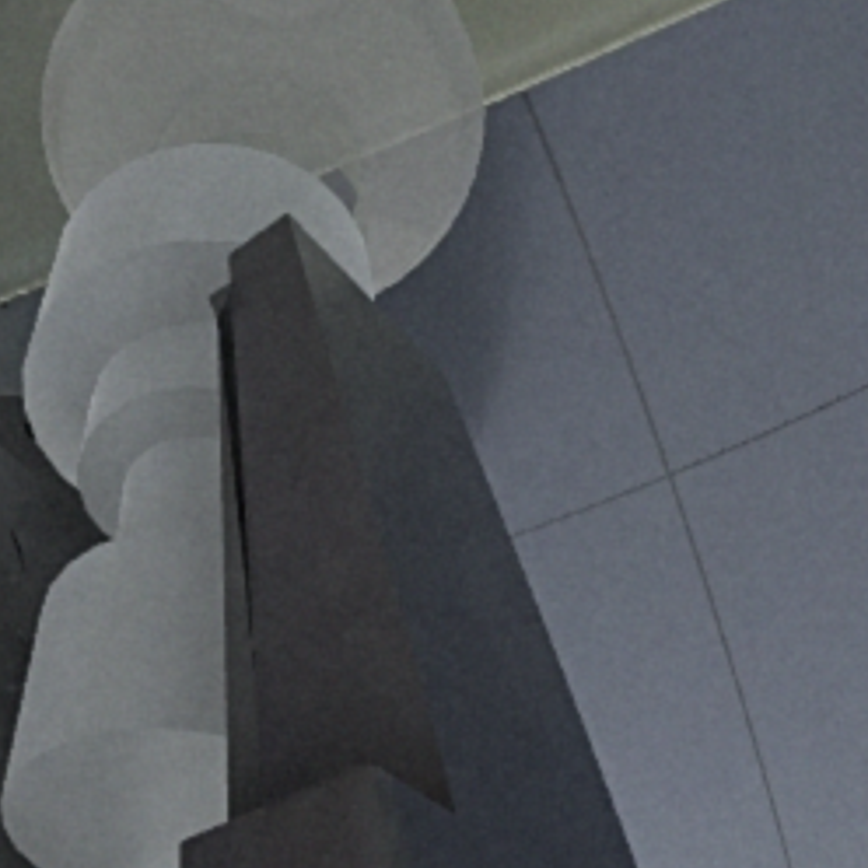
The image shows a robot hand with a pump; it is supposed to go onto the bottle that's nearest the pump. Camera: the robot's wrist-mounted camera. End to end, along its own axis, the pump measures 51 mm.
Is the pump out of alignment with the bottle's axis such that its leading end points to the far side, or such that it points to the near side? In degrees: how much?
4° to the near side
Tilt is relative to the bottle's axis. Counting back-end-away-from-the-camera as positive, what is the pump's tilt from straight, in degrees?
4 degrees
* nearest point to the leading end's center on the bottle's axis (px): (249, 267)
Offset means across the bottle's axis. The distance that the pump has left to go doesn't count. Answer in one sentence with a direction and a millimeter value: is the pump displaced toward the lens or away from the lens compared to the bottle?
It is displaced 1.8 mm away from the lens.
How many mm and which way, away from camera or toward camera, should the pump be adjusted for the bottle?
1.8 mm toward the camera.
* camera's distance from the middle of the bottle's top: 11.3 cm
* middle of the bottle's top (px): (257, 175)
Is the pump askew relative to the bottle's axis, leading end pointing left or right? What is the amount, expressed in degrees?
3° left
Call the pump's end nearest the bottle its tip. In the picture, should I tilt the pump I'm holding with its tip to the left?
No
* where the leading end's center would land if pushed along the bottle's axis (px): (225, 190)
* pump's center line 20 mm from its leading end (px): (205, 447)
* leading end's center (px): (211, 284)
